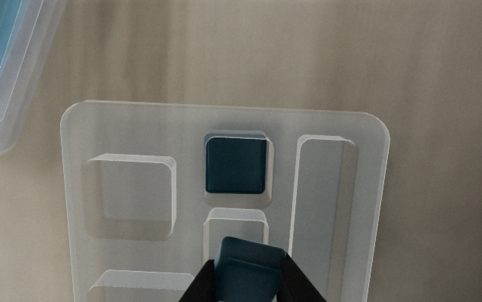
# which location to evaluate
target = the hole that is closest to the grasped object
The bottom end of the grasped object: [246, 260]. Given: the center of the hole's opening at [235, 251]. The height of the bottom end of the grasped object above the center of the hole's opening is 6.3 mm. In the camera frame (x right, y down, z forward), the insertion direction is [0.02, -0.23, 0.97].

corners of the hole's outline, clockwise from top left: [203, 218], [270, 221], [266, 283], [201, 280]
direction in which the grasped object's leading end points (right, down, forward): [0.03, -0.53, 0.85]
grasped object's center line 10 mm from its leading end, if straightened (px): [246, 279]
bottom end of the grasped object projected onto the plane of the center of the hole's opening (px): [246, 250]
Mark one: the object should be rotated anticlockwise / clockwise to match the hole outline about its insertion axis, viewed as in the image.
anticlockwise
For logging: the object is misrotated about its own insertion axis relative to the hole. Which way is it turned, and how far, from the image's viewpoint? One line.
clockwise 13.4 degrees
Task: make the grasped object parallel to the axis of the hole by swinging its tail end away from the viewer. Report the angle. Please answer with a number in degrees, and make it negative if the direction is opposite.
-18.7
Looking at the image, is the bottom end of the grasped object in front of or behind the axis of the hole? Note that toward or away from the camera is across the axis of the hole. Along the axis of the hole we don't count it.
in front
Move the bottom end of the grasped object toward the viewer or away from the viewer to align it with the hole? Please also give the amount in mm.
away, 0.7 mm
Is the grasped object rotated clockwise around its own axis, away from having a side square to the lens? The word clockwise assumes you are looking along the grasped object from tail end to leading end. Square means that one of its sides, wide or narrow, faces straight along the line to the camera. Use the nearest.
yes
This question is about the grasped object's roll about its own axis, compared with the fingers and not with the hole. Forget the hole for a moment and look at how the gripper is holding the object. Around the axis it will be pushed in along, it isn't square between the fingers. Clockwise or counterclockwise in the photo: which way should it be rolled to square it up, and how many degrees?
counterclockwise, 16.8 degrees
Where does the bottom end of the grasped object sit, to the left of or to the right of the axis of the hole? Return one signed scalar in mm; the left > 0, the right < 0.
-3.8
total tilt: 18.7°
